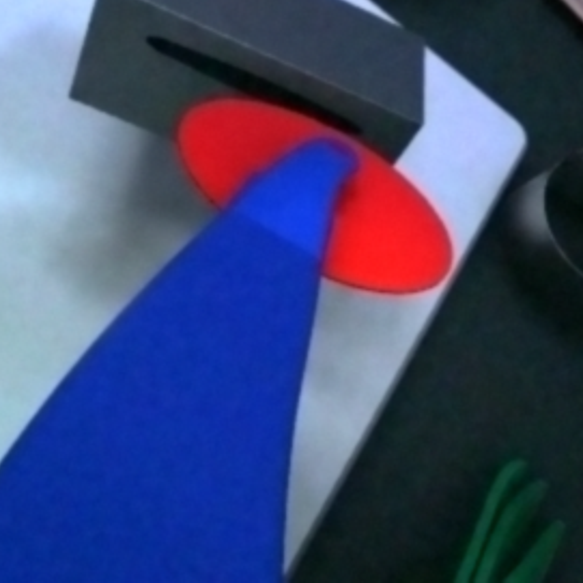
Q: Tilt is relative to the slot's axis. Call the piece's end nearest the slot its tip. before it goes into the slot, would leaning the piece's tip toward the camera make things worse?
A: no

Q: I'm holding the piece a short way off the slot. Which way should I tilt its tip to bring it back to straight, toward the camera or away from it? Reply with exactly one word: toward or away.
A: toward

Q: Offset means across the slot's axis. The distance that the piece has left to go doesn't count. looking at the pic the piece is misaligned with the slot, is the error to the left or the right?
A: to the right
